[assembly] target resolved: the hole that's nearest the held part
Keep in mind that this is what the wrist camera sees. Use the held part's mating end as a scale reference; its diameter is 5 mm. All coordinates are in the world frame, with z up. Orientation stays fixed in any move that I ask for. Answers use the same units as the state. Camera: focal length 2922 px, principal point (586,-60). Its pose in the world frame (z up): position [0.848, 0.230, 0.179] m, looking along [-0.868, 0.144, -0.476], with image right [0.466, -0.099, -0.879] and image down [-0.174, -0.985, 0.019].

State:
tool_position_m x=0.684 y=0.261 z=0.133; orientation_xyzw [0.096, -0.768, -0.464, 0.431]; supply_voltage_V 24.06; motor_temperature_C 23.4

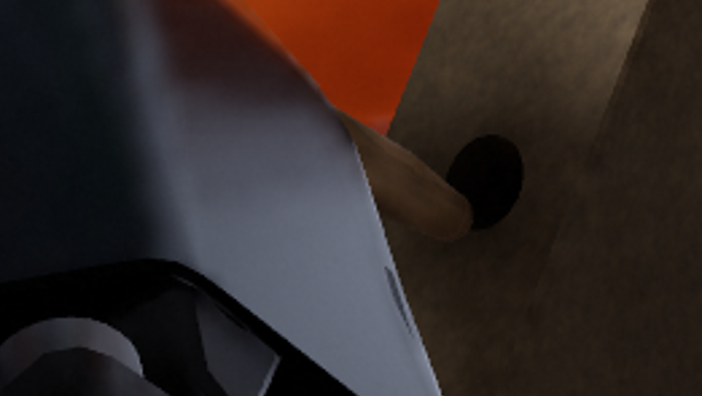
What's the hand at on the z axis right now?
0.133 m
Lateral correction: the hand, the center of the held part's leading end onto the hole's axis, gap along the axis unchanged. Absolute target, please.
x=0.684 y=0.264 z=0.132
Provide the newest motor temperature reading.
23.4 C
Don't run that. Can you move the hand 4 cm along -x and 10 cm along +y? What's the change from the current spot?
x=-0.040 y=0.100 z=0.000
